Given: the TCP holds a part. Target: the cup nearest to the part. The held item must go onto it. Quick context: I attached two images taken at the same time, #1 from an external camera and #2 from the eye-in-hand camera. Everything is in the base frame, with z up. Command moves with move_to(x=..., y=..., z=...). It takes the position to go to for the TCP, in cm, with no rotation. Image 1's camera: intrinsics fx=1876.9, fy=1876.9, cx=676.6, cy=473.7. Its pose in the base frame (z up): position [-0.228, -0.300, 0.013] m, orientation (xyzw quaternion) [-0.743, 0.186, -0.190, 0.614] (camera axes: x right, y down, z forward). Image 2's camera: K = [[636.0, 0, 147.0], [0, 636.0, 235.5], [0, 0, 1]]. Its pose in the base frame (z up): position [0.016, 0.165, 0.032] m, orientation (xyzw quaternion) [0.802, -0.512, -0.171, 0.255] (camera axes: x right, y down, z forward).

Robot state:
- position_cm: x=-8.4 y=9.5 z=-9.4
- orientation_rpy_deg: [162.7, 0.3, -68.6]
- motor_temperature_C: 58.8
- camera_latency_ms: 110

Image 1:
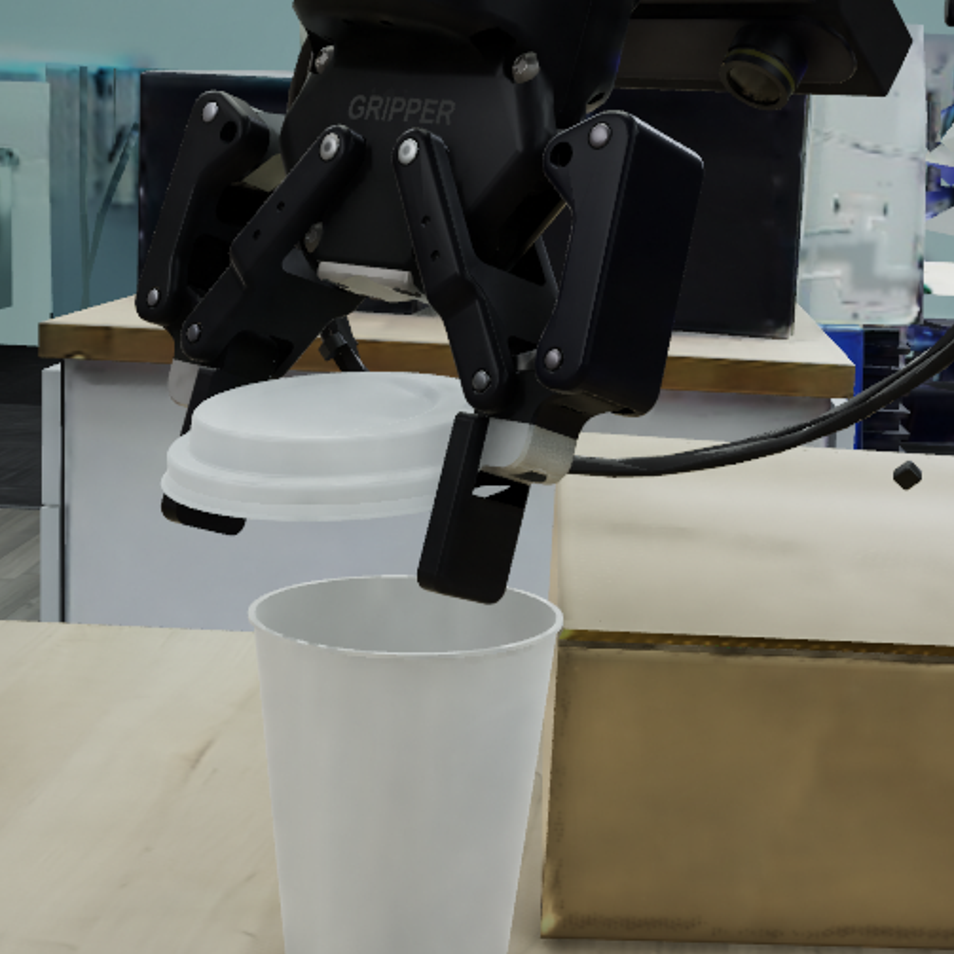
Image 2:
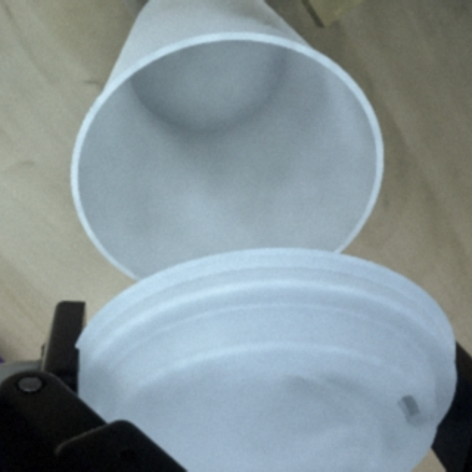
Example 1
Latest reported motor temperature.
58.8 C
